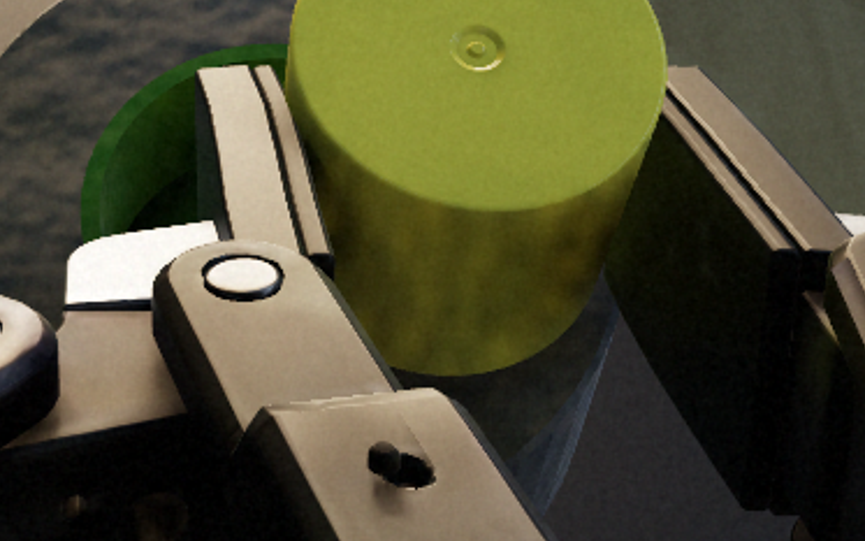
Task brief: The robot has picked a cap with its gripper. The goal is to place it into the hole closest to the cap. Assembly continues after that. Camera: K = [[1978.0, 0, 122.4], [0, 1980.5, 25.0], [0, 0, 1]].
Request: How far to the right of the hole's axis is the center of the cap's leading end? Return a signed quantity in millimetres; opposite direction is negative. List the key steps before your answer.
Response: Leading end at (435, 224), hole at (275, 204)
Gap along the axis ≈ 5.2 mm
Pushed straight in, it lands at (431, 252)
Its miss has a component of 160.0 px to the right
Scale that way ≈ 10.66 px/mm
Offset = 160.0 / 10.66 = 15.0 mm
Final answer: 15.0

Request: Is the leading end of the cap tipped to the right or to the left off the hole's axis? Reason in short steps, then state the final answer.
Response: Leading end at (435, 224)
20 mm back along its center line: (463, 107)
If it were straight, that would be at (454, 104)
The difference has a component of 9.4 px to the right
At about 12.2 px/mm, that's 9.4 / 12.2 = 0.8 mm
Its rear end leans asin(0.8 / 20) = 2° that way, so its leading end points to the left
Final answer: left

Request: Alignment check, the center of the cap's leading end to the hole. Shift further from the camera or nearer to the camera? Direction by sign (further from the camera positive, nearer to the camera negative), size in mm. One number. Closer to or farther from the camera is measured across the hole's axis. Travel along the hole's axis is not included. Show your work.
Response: Leading end at (435, 224), hole at (275, 204)
Gap along the axis ≈ 5.2 mm
Pushed straight in, it lands at (431, 252)
Its miss has a component of 32.7 px nearer to the camera
Scale that way ≈ 9.24 px/mm
Offset = 32.7 / 9.24 = 3.5 mm
Final answer: 3.5

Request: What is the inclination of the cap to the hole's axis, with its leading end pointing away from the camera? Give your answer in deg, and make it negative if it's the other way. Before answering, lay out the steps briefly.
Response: Leading end at (435, 224)
20 mm back along its center line: (463, 107)
If it were straight, that would be at (454, 104)
The difference has a component of 2.2 px nearer to the camera
At about 10.07 px/mm, that's 2.2 / 10.07 = 0.2 mm
Its rear end leans asin(0.2 / 20) = 1° that way, so its leading end points further from the camera
Final answer: 1

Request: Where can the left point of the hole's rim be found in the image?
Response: (101, 187)

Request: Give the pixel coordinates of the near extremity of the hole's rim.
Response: (257, 364)

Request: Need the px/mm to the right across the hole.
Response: 10.5

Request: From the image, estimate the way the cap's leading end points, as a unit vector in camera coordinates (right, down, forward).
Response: [0.02, 0.57, 0.82]
